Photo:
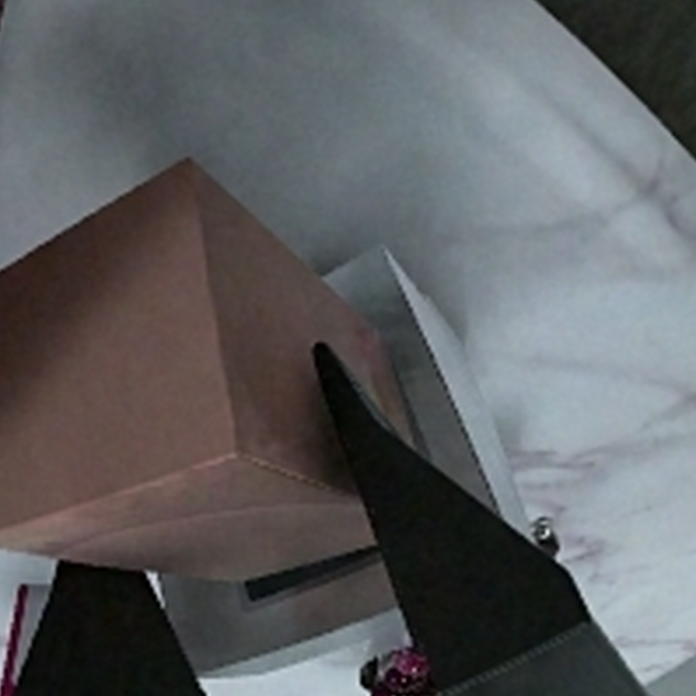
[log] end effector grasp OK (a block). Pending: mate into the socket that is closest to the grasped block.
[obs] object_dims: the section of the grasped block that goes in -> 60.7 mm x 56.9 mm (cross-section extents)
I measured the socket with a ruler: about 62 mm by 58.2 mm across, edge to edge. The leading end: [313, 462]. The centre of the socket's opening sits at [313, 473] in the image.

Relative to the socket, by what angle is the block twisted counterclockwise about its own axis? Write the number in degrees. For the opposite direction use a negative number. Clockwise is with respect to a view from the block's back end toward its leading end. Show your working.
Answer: Across its leading end, its midline runs from [294, 374] to [333, 557]
Matched to the socket, that would run from [285, 378] to [343, 554]
So it's rolled about 6° clockwise
Answer: -6
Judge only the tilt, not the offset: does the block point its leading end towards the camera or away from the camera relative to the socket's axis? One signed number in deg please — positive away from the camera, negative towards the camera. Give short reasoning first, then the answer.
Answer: If it were straight, the block would be seen about 29° from end-on
It's seen about 28° from end-on
Its back end leans 29 - 28 = 1° towards the camera, so its leading end points away from the camera
Answer: 1
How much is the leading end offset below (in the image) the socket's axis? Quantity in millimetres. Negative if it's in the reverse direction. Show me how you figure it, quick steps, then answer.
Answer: Leading end at [313, 462], socket at [313, 473]
Gap along the axis ≈ 2.5 mm
Pushed straight in, it lands at [316, 464]
Its miss has a component of 10.2 px up in the image
Scale that way ≈ 3.45 px/mm
Offset = 10.2 / 3.45 = 3.0 mm
Answer: -3.0
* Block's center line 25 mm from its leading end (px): [270, 444]
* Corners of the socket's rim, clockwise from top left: [206, 431], [374, 342], [445, 523], [249, 603]
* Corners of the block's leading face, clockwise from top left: [211, 407], [384, 337], [436, 526], [240, 582]
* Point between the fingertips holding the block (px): [208, 436]
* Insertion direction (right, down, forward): [0.52, 0.40, 0.75]
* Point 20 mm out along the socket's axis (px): [280, 458]
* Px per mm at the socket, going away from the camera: 3.0
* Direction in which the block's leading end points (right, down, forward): [0.51, 0.37, 0.77]
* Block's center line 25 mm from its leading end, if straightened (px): [269, 441]
